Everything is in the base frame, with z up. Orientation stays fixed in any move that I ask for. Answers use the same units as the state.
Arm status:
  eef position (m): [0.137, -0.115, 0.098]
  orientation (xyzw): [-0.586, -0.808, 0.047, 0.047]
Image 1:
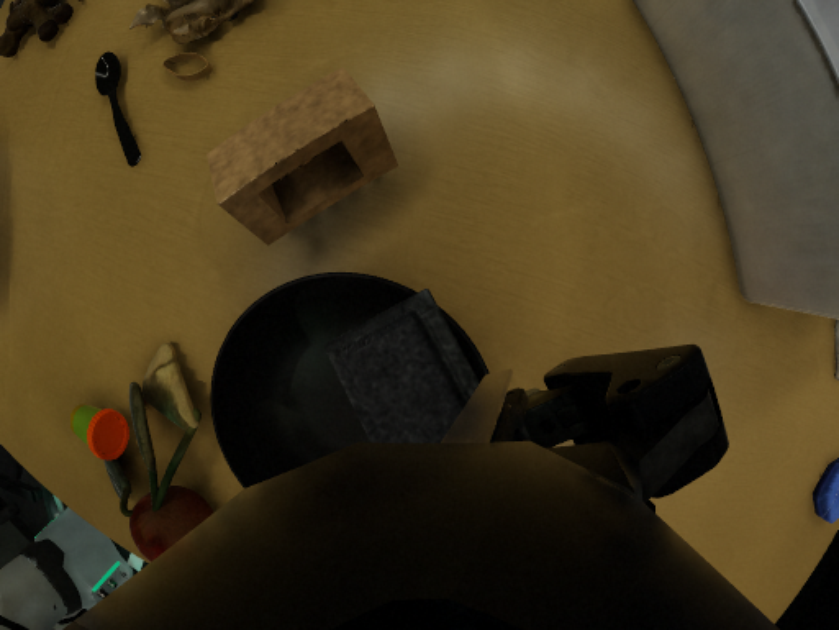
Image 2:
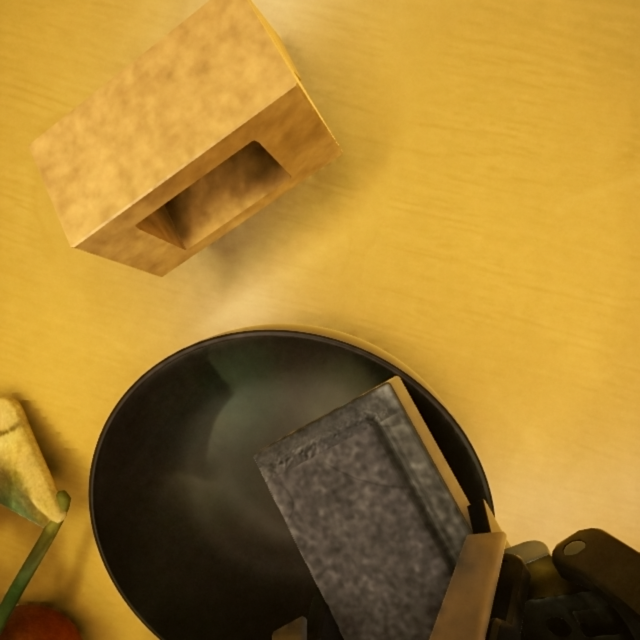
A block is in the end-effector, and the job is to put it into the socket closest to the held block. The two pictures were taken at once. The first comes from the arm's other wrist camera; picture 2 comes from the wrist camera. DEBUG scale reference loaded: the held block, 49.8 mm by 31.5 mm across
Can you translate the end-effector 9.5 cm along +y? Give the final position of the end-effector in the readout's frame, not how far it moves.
[0.137, -0.020, 0.098]
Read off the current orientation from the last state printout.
[-0.586, -0.808, 0.047, 0.047]
